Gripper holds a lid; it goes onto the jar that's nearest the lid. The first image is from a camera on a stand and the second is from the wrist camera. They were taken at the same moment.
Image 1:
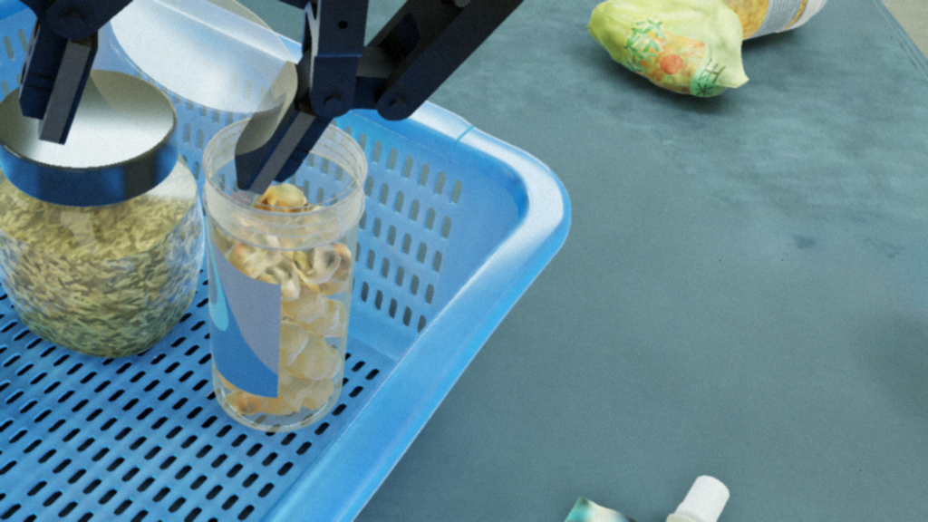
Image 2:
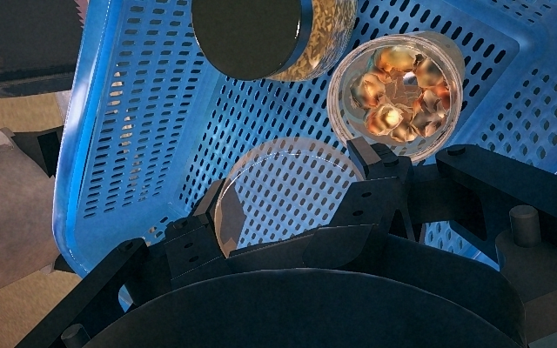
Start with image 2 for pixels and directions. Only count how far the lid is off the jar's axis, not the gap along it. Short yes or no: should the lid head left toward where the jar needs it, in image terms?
No
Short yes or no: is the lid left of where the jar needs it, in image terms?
Yes
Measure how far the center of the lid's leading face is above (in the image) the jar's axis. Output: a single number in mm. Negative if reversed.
-31.5
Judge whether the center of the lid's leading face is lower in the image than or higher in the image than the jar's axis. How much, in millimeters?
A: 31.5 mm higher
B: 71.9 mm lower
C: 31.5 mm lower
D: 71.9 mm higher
C
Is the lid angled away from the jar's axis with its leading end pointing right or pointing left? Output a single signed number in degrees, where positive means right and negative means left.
-23
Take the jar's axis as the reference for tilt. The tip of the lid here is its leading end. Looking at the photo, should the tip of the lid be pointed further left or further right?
It should be pointed further right.
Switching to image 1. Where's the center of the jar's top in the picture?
(286, 161)
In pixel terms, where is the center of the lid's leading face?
(186, 83)
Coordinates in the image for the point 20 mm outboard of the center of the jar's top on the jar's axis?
(288, 111)
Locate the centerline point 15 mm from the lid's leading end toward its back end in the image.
(206, 43)
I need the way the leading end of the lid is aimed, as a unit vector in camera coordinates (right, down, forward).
[-0.52, 0.61, 0.60]
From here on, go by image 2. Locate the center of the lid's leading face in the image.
(294, 207)
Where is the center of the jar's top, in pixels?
(389, 105)
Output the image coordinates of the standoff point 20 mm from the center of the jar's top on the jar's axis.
(379, 115)
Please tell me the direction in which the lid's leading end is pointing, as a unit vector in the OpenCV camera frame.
[0.03, -0.36, 0.93]
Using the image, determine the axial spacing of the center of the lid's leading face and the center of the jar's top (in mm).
46.6 mm
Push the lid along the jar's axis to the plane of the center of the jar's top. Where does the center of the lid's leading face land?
(332, 168)
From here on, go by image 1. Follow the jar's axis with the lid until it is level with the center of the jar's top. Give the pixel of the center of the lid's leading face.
(192, 209)
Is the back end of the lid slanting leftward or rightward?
It slants rightward.
